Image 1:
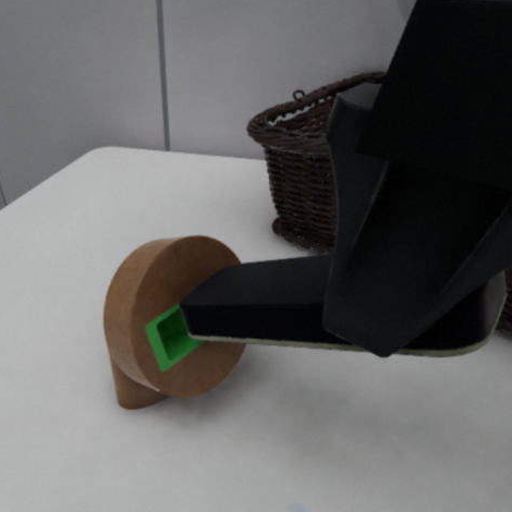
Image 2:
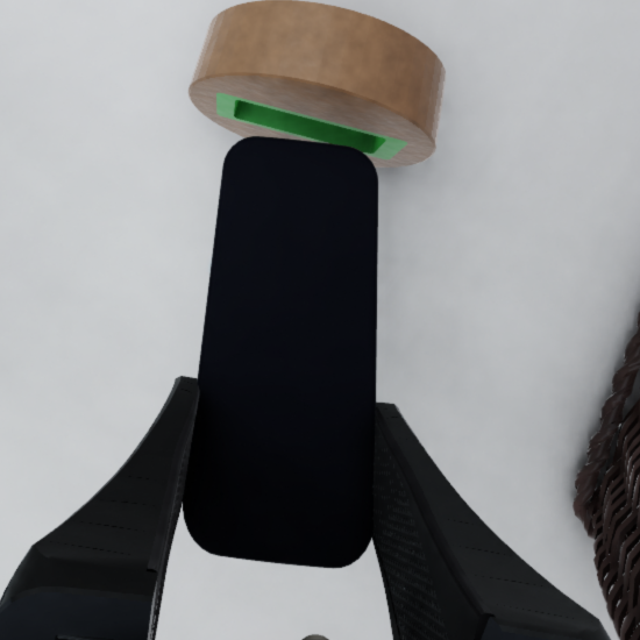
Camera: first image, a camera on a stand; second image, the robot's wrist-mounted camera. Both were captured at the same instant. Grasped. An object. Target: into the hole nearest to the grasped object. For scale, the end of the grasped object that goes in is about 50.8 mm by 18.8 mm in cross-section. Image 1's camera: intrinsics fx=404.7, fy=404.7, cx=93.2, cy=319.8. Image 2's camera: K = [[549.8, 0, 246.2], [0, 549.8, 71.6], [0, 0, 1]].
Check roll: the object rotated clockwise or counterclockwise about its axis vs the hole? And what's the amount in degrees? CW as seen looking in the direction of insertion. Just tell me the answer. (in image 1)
Clockwise, 1°
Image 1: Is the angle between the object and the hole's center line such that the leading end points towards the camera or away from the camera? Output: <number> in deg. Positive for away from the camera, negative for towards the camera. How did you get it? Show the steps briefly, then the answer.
If it were straight, the object would be seen about 45° from end-on
It's seen about 52° from end-on
Its back end leans 52 - 45 = 7° away from the camera, so its leading end points towards the camera
Final answer: -7
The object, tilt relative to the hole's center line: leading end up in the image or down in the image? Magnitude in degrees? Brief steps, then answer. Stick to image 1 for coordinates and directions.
Leading end at (203, 300)
50 mm back along its center line: (298, 297)
If it were straight, that would be at (289, 308)
The difference has a component of 12.4 px up in the image
At about 2.38 px/mm, that's 12.4 / 2.38 = 5.2 mm
Its back end leans asin(5.2 / 50) = 6° that way, so its leading end points down in the image
Final answer: Down, 6°
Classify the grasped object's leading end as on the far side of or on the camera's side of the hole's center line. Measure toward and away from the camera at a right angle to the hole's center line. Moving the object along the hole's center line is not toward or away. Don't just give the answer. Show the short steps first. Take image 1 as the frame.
Image 1: leading end at (203, 300), hole at (198, 318)
Image 2: leading end at (299, 145), hole at (306, 127)
Let g be the gap along the axis, d the offset away from image 1's camera, and s the offset downward in image 1
s ≈ -10.3 mm
In image 1 it looks 1.0 mm out along the axis: 0.7 g + 0.71 d + 0.02 s = 1.0
In image 2 it looks 6.3 mm out along the axis: 0.96 g + 0.17 d + 0.23 s = 6.3
Solving: g = 10.6 mm, d = -8.7 mm
Final answer: Camera's side
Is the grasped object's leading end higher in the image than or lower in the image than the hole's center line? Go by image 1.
Higher
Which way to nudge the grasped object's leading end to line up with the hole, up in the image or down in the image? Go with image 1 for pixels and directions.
Down
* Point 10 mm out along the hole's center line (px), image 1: (211, 320)
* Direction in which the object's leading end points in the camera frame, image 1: [-0.60, -0.02, 0.80]
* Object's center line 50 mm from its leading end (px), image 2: (289, 303)
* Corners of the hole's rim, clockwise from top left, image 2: (234, 98), (388, 139), (372, 154), (233, 117)
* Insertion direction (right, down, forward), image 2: [0.26, -0.90, 0.35]
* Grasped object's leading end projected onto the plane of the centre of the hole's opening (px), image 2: (306, 116)
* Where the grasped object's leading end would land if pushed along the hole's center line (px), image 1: (188, 298)
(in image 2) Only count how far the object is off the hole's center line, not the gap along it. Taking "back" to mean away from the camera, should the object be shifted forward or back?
back
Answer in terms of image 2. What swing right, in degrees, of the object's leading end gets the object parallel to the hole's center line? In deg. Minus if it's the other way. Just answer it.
9
